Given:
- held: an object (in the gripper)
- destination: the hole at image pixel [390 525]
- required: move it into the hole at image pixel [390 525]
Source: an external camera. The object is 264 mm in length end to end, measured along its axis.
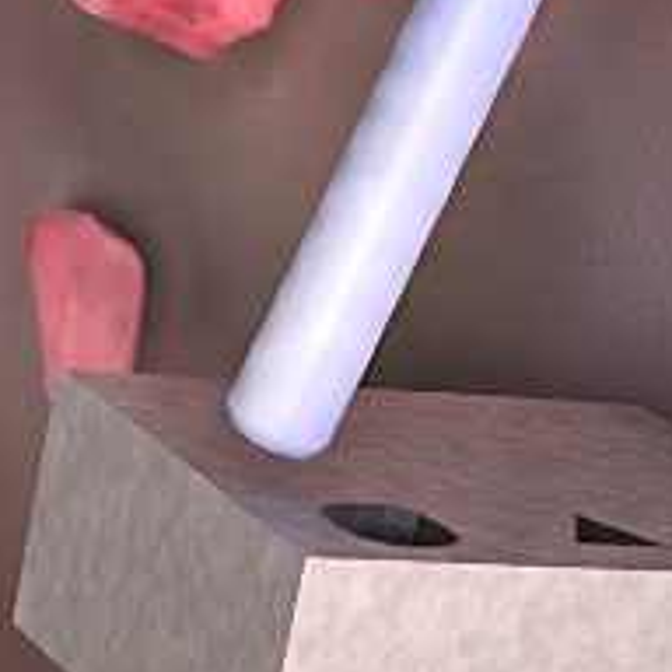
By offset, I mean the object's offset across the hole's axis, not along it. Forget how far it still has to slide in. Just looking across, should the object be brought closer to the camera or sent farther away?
closer
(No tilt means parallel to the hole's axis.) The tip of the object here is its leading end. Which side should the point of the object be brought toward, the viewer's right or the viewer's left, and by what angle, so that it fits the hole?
The viewer's right, 14°
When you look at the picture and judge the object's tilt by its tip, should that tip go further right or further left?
The tip should go further right.
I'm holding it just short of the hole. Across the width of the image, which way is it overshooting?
To the left.
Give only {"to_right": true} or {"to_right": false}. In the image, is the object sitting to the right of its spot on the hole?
{"to_right": false}
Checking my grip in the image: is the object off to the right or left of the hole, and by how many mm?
Left, 9 mm
